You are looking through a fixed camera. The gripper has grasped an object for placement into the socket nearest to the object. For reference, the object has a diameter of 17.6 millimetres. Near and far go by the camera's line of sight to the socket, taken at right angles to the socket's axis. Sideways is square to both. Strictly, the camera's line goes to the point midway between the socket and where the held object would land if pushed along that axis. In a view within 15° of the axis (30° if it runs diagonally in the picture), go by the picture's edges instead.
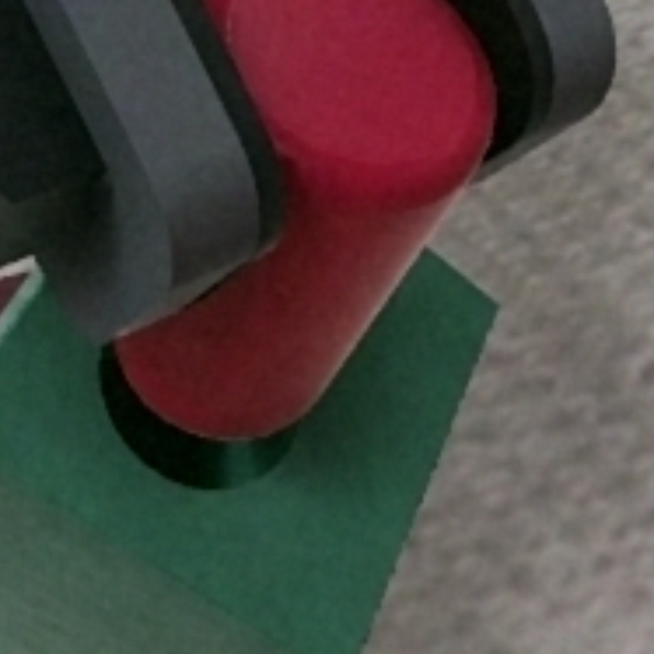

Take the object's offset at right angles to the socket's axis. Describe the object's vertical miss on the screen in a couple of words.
Too far up
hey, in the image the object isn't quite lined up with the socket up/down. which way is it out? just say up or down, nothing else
up
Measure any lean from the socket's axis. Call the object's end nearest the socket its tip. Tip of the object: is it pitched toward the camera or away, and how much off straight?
Away, 7°
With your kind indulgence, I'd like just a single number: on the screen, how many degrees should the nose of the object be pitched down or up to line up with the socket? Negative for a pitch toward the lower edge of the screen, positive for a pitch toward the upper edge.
+13°
